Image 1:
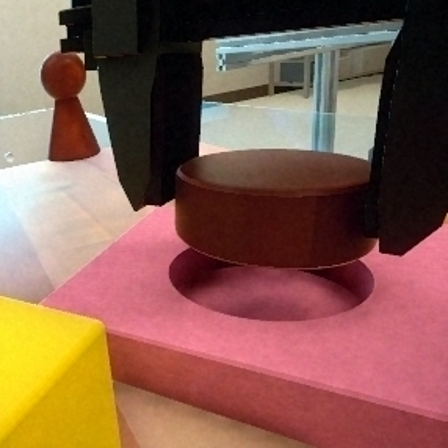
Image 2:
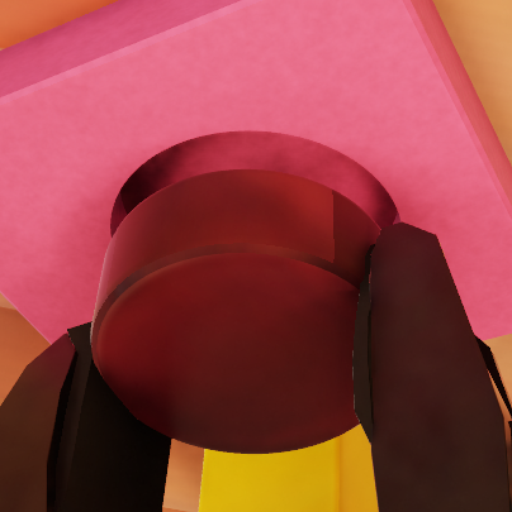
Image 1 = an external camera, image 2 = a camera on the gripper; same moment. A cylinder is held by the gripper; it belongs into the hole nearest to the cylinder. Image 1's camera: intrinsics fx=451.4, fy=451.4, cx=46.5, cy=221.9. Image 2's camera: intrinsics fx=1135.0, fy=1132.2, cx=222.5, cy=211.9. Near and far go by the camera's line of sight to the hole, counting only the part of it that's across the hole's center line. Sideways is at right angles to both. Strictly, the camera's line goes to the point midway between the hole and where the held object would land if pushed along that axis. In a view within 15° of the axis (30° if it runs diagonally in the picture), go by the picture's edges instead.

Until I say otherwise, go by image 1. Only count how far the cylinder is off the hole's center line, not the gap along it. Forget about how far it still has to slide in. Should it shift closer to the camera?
Yes
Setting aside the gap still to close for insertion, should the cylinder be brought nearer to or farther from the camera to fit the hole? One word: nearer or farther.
nearer
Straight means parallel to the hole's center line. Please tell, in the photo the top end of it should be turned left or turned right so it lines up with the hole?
left
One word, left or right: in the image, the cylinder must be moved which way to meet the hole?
left
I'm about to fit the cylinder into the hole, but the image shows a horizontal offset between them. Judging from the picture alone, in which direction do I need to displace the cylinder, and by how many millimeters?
Left, 1.0 mm.
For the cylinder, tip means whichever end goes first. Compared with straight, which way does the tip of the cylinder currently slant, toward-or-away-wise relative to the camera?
Toward the camera
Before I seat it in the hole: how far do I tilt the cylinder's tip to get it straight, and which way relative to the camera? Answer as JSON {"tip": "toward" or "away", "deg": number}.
{"tip": "away", "deg": 2}
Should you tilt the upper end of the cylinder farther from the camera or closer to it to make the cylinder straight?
closer
